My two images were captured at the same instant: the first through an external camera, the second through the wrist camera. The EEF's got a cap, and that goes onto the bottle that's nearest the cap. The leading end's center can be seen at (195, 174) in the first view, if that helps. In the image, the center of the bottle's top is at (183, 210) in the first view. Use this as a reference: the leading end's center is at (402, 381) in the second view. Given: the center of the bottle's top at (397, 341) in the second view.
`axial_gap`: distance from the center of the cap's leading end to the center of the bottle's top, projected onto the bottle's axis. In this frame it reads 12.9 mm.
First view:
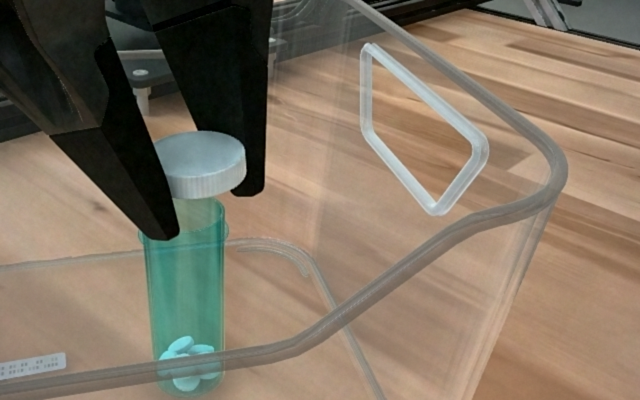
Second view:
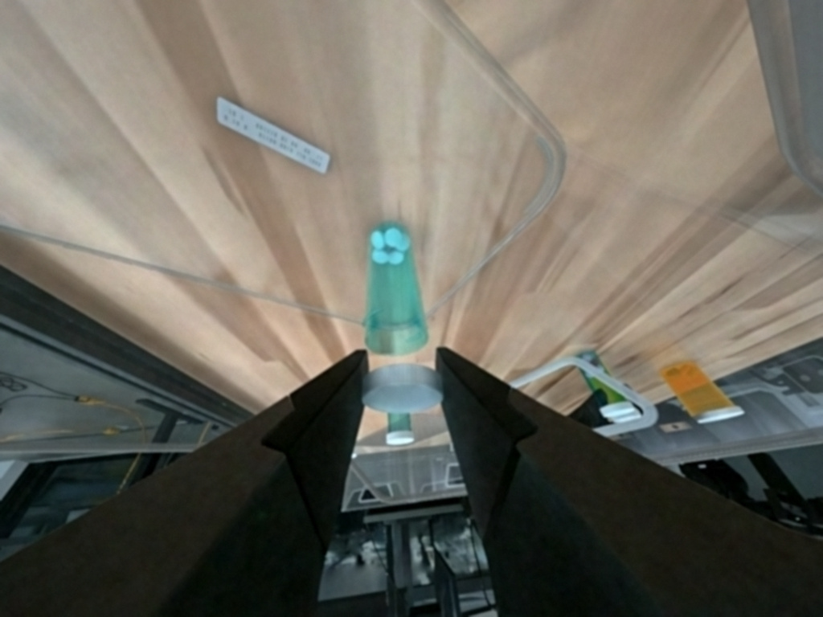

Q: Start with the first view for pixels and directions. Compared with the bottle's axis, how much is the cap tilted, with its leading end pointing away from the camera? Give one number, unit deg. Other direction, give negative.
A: 0.9

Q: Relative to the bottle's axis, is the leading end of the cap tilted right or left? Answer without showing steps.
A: Right

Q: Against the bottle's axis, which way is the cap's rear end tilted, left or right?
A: Left

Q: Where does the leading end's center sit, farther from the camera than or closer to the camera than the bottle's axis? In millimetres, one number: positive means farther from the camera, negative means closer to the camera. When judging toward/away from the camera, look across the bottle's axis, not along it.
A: -3.3

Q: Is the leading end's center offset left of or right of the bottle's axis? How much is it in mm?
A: Right, 3.7 mm

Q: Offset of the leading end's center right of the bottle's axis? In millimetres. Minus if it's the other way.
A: 3.7
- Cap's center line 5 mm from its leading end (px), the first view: (194, 157)
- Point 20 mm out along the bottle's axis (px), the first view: (180, 144)
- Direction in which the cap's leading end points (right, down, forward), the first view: [-0.01, 0.86, 0.52]
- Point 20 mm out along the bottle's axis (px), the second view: (401, 397)
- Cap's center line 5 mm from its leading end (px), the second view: (402, 396)
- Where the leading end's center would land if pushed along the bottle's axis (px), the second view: (399, 348)
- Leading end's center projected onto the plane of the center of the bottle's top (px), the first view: (197, 216)

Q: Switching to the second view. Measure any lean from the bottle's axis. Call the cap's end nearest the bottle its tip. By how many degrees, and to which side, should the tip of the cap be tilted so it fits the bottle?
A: 3.3° to the left

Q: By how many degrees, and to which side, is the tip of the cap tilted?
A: 3.3° to the right
